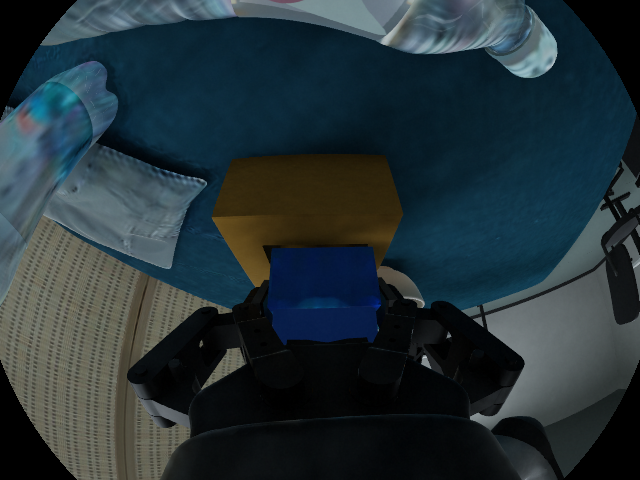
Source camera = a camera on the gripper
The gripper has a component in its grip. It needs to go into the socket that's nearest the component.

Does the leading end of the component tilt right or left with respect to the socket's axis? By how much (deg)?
1 degree left
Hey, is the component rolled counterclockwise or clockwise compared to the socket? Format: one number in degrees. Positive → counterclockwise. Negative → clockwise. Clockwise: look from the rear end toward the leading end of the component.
-1
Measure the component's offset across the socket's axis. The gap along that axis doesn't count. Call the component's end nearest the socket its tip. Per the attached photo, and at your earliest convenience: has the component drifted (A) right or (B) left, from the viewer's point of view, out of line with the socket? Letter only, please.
A
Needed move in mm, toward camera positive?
-4 mm
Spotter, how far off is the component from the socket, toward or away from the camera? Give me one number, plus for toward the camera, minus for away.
+4 mm
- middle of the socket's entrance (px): [316, 268]
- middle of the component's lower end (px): [322, 270]
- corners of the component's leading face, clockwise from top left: [271, 248], [373, 246], [358, 285], [284, 286]
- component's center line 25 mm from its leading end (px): [323, 303]
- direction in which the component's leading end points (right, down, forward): [-0.02, -0.84, 0.54]
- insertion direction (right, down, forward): [-0.01, -0.84, 0.54]
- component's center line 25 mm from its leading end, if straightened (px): [322, 303]
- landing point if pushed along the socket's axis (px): [322, 266]
